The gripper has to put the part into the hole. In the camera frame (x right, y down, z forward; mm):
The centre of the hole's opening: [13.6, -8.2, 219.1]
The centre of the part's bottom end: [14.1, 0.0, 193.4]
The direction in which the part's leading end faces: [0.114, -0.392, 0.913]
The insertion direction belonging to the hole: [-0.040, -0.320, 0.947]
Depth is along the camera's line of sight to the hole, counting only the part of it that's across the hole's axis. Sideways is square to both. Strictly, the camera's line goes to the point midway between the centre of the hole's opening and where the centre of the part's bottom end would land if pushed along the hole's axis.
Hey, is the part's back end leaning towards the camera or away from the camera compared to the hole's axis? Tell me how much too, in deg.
1° away
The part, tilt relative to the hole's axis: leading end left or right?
Right
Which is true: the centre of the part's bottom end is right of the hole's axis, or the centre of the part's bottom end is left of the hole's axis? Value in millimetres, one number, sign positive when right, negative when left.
-0.4
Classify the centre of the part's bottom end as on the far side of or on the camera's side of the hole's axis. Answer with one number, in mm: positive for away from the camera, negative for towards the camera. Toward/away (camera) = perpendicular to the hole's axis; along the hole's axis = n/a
-0.6
